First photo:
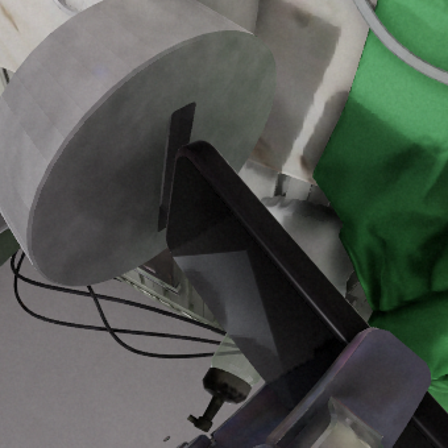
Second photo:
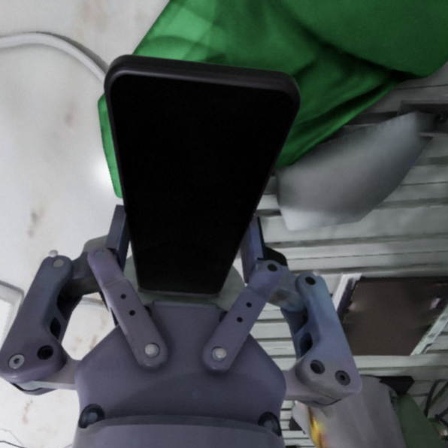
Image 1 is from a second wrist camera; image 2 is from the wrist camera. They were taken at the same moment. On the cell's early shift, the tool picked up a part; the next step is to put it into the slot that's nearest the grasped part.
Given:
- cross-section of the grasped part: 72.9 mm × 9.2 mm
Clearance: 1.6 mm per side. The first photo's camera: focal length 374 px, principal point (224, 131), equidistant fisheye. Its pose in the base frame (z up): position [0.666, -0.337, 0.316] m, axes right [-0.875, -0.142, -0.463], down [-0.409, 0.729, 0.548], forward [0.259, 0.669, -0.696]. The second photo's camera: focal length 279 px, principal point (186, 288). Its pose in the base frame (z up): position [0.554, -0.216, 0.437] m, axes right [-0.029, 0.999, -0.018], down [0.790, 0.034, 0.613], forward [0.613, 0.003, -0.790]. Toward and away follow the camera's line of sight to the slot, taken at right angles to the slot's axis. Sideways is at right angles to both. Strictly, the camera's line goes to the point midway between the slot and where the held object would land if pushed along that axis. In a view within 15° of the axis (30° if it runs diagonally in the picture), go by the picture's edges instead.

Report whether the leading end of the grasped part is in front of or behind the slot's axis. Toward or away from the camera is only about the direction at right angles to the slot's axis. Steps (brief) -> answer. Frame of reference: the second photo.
The second photo: leading end at (179, 288), slot at (179, 289)
The first photo: leading end at (177, 196), slot at (173, 178)
Let g be the gap along the axis, d the offset away from the second photo's camera, and s the offset to the right in the second photo
s ≈ -0.1 mm
In the second photo it looks 0.9 mm out along the axis: 0.6 g + 0.8 d = 0.9
In the first photo it looks 5.9 mm out along the axis: 0.91 g + 0.22 d + 0.36 s = 5.9
Solving: g = 7.6 mm, d = -4.6 mm
=> In front
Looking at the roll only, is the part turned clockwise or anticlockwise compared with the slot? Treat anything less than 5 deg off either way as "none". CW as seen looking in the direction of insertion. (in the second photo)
none
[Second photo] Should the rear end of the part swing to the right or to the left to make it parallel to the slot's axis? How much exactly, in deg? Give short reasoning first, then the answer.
Leading end at (179, 288)
50 mm back along its center line: (183, 258)
If it were straight, that would be at (182, 249)
The difference has a component of 1.0 px to the right
At about 1.34 px/mm, that's 1.0 / 1.34 = 0.7 mm
Its rear end leans asin(0.7 / 50) = 1° that way, so its leading end points to the left
=> Left, 1 deg
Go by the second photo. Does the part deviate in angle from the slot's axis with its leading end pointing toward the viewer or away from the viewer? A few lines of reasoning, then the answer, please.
Leading end at (179, 288)
50 mm back along its center line: (183, 258)
If it were straight, that would be at (182, 249)
The difference has a component of 8.6 px toward the viewer
At about 0.98 px/mm, that's 8.6 / 0.98 = 8.8 mm
Its rear end leans asin(8.8 / 50) = 10° that way, so its leading end points away from the viewer
=> Away
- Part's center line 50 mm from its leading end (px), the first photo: (256, 301)
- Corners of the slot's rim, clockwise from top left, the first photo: (169, 114), (196, 99), (176, 220), (157, 233)
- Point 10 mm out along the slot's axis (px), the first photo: (190, 194)
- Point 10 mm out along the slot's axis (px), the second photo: (179, 283)
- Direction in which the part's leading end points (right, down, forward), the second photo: [-0.08, 0.44, 0.89]
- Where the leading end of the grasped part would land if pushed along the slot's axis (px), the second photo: (178, 293)
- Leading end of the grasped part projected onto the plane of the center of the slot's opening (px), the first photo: (164, 183)
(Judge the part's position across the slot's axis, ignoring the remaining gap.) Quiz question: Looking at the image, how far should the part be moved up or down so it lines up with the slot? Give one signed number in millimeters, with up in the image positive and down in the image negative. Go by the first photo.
+3.9 mm
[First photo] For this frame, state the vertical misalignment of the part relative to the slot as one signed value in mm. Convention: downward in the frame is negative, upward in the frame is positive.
-3.9 mm
